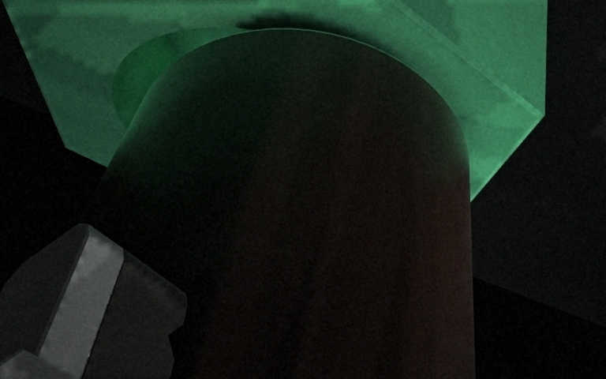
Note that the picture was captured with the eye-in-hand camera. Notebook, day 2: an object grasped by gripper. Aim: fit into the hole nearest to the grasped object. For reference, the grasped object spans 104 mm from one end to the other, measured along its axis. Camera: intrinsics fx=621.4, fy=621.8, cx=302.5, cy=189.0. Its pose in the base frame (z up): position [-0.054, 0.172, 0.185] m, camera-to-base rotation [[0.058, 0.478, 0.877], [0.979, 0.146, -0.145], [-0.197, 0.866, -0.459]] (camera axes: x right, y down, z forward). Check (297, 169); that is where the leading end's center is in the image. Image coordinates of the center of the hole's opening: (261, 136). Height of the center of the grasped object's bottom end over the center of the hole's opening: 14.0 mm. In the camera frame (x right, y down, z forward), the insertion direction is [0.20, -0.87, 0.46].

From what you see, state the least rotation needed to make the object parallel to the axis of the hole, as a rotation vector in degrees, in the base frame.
[3, 14, 0]
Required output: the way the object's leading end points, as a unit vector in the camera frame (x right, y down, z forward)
[0.16, -0.73, 0.67]
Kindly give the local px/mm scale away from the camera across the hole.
1.9
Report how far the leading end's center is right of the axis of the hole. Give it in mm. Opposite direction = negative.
11.4
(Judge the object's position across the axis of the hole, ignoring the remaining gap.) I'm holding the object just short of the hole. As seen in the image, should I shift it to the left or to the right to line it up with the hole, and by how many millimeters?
To the left, 11.4 mm
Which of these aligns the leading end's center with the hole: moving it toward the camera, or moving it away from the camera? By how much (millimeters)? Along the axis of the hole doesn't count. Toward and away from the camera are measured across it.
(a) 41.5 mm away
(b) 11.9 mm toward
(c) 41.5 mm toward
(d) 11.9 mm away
d
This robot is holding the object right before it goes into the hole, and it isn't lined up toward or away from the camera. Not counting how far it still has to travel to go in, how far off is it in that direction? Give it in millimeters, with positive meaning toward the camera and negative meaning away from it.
+11.9 mm
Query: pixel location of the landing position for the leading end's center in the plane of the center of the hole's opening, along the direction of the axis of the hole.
(308, 123)
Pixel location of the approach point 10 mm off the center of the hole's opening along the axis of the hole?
(252, 166)
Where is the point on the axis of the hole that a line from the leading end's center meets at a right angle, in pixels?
(248, 179)
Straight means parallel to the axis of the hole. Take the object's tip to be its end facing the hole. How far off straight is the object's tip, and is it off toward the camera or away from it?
15°, away from the camera
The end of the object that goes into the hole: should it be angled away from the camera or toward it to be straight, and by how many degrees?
Toward the camera, 15°
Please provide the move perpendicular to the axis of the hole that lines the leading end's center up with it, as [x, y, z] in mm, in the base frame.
[9.1, -13.8, 0.0]
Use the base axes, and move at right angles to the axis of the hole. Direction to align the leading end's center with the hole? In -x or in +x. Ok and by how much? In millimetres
+x, 9.1 mm
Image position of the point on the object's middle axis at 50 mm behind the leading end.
(254, 349)
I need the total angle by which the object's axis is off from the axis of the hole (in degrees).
15°
